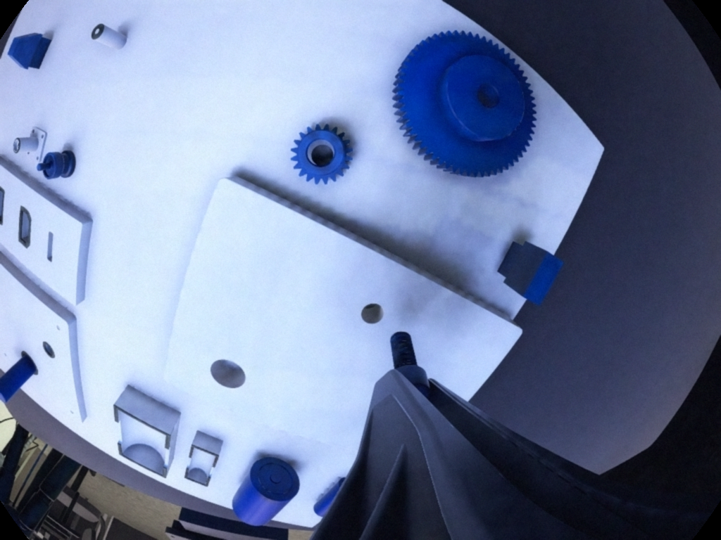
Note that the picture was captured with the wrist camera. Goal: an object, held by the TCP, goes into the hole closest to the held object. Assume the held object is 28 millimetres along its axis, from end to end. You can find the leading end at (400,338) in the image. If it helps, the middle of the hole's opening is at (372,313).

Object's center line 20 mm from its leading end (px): (407,377)
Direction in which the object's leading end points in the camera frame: [-0.02, -0.46, 0.89]
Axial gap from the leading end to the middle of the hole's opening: 9.9 mm
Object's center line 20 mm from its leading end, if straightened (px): (413,370)
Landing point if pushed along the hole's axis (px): (395,325)
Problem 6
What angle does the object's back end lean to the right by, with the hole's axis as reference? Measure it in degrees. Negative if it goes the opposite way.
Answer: -7
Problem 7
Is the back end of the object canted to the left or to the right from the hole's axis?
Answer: Left
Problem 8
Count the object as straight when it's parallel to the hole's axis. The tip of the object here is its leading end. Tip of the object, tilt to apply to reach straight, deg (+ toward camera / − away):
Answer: -6°
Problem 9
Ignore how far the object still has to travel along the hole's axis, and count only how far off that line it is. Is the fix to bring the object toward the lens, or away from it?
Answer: Toward the lens, 8.9 mm.
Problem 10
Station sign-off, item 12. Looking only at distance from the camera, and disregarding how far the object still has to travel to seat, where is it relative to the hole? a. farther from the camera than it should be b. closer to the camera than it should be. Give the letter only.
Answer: a
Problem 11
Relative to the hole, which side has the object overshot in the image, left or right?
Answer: Right
